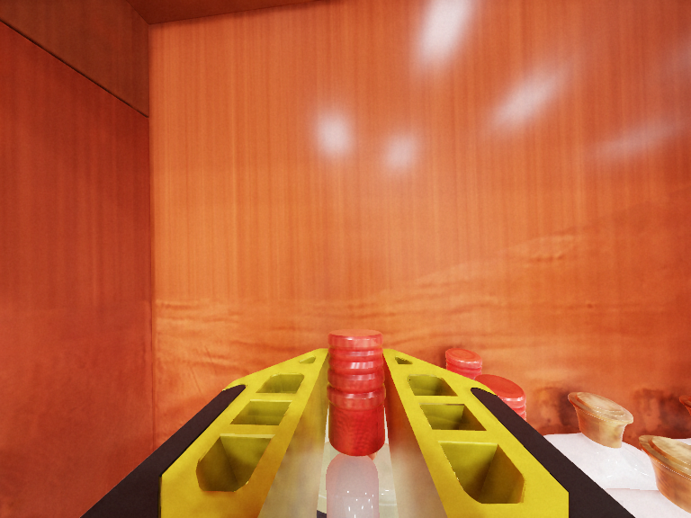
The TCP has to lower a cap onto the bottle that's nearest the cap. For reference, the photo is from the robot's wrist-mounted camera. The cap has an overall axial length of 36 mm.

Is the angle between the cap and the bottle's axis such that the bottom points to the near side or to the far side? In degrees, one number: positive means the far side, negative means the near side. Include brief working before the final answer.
If it were straight, the cap would be seen about 49° from end-on
It's seen about 61° from end-on
Its top leans 61 - 49 = 12° to the far side, so its bottom points to the near side
=> -12

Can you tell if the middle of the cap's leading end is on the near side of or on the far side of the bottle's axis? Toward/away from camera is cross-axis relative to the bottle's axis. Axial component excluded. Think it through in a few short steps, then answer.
Bottom at (356, 436), bottle at (351, 474)
Gap along the axis ≈ 10.9 mm
Pushed straight on, it lands at (357, 466)
Its miss has a component of 7.6 px to the far side
Scale that way ≈ 2.89 px/mm
Offset = 7.6 / 2.89 = 2.6 mm
=> Far side

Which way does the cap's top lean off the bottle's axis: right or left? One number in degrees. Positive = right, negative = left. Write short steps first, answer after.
Bottom at (356, 436)
30 mm back along its center line: (355, 349)
If it were straight, that would be at (354, 354)
The difference has a component of 1.2 px right
At about 2.61 px/mm, that's 1.2 / 2.61 = 0.5 mm
Its top leans asin(0.5 / 30) = 1° that way, so its bottom points left
=> 1

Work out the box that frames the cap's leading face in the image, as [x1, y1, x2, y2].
[328, 420, 385, 458]

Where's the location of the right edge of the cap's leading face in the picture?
(385, 437)

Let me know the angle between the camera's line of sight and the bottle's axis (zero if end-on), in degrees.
44

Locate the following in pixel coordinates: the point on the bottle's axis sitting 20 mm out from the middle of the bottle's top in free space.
(350, 417)

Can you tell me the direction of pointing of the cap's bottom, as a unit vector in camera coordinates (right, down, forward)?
[0.01, 0.98, -0.21]

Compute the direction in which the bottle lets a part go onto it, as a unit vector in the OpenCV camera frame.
[0.02, 1.00, -0.01]
